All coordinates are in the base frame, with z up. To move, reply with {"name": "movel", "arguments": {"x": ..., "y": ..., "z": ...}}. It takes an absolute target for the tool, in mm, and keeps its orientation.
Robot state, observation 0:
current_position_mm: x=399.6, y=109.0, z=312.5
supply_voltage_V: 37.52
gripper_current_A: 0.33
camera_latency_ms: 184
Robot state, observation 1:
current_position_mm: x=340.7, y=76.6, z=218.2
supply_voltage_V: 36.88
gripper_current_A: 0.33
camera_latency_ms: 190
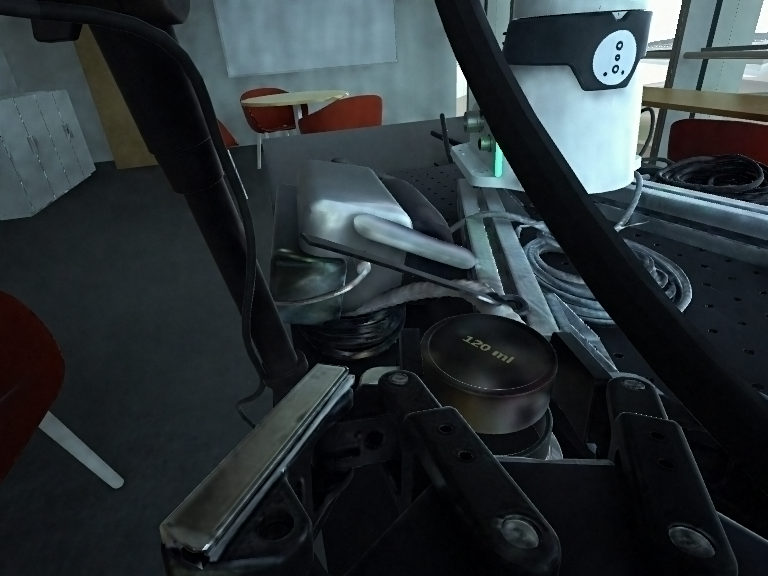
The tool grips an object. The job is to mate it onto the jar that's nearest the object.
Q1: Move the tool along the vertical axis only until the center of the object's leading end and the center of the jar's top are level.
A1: {"name": "movel", "arguments": {"x": 340.7, "y": 76.6, "z": 203.2}}

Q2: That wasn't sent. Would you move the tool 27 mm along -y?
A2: {"name": "movel", "arguments": {"x": 340.7, "y": 49.6, "z": 218.2}}

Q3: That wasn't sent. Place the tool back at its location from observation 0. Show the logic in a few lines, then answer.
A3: Now at x=340.7, y=76.6, z=218.2
Move by x=58.9, y=32.4, z=94.3
x: 340.7 + 58.9 = 399.6
y: 76.6 + 32.4 = 109.0
z: 218.2 + 94.3 = 312.5
Final answer: {"name": "movel", "arguments": {"x": 399.6, "y": 109.0, "z": 312.5}}
